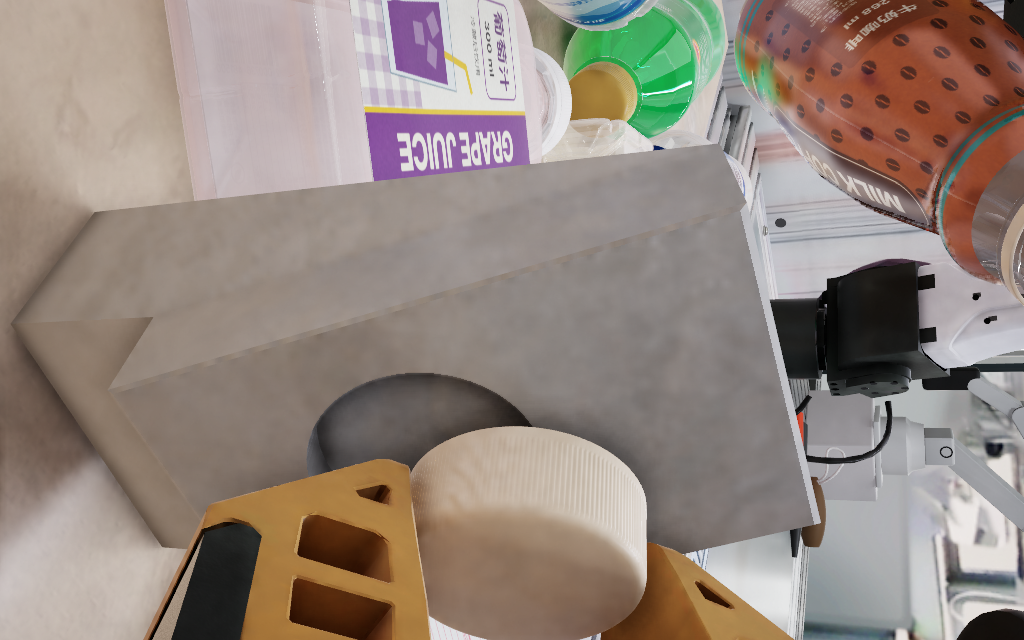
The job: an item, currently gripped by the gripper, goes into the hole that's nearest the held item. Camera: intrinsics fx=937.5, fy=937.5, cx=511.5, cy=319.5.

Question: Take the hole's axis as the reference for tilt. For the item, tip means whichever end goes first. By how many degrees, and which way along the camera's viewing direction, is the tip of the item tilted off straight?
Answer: 11° toward the camera
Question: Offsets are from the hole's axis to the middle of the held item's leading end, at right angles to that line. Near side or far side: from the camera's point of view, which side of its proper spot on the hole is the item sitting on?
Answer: Far side
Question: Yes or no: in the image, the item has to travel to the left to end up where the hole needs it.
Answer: Yes
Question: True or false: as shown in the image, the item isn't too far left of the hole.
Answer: True
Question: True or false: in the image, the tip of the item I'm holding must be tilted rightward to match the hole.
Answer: False
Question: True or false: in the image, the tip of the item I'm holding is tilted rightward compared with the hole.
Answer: True
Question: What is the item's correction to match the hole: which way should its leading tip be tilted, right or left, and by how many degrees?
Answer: Left, 3 degrees
